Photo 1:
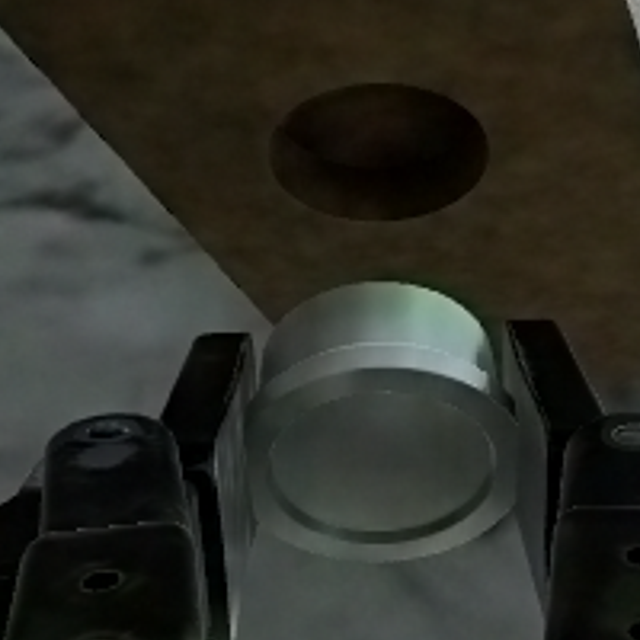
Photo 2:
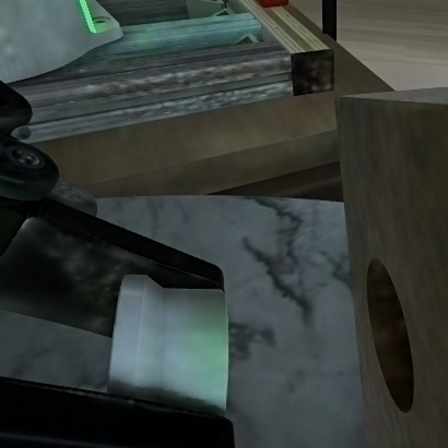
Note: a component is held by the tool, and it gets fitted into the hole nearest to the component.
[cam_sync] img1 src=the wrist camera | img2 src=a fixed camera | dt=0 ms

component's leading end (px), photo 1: (377, 367)
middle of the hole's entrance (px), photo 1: (378, 157)
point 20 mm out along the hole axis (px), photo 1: (380, 277)
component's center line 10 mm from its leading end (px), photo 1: (379, 427)
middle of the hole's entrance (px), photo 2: (387, 332)
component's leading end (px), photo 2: (217, 366)
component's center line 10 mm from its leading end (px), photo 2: (159, 370)
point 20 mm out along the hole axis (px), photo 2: (288, 353)
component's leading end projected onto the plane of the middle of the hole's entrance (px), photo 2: (386, 331)
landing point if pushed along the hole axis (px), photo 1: (375, 157)
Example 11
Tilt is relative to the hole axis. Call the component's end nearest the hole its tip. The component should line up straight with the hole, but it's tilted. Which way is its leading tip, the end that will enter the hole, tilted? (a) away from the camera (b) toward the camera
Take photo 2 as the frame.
a
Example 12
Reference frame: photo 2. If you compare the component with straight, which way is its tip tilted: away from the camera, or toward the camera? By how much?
Away from the camera, 13 degrees
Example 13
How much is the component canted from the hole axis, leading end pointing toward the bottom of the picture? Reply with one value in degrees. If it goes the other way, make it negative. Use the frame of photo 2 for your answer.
9
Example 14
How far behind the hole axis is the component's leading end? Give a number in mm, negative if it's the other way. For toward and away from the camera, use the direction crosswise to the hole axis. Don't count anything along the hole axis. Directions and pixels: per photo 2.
0
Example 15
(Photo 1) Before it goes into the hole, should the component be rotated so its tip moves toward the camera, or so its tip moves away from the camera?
It should be rotated so its tip moves toward the camera.
